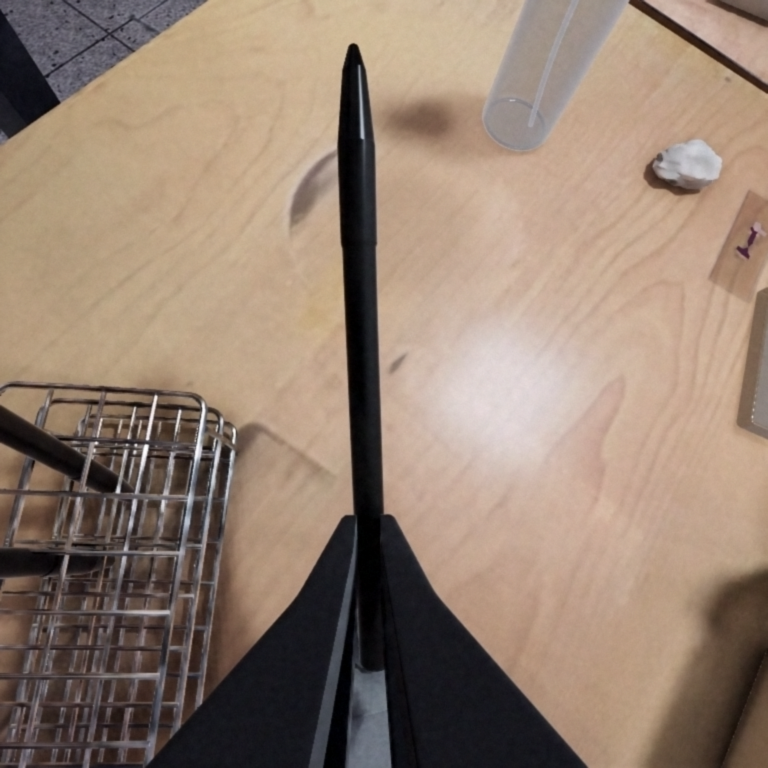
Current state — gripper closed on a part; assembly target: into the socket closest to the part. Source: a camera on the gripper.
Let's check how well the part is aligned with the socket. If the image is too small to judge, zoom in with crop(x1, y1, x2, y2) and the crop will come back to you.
crop(240, 528, 480, 768)
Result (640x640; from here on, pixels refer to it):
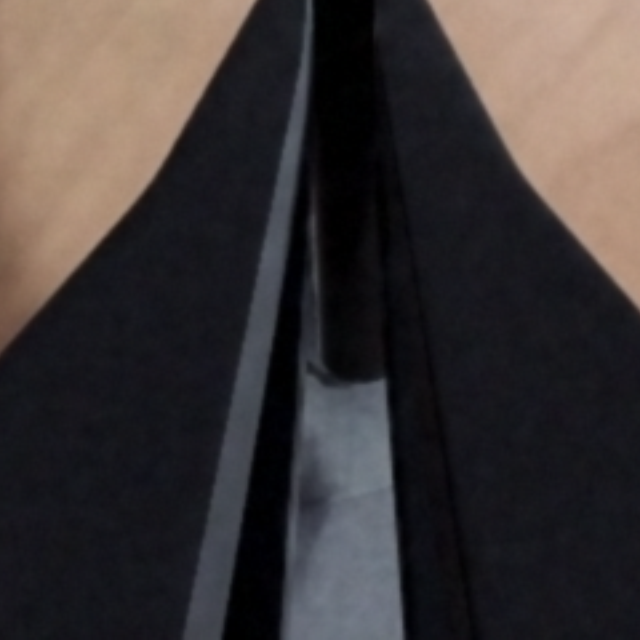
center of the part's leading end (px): (357, 354)
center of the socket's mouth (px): (350, 331)
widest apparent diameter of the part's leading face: 78 px
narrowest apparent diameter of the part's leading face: 61 px
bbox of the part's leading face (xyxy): [318, 324, 396, 385]
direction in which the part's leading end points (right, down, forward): [0.02, 0.99, 0.16]
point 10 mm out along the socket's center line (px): (369, 252)
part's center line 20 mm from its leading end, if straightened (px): (397, 186)
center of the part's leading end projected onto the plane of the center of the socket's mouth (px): (353, 370)

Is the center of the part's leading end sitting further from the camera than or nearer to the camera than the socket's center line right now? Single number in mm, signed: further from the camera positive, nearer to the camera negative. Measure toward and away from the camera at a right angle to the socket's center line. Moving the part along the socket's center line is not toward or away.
-4

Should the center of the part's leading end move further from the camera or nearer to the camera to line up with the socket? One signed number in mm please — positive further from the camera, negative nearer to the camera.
4

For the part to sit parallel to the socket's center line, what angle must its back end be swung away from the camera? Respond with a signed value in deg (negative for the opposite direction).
-3.1

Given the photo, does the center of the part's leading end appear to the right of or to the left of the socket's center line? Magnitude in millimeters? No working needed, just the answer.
1 mm right
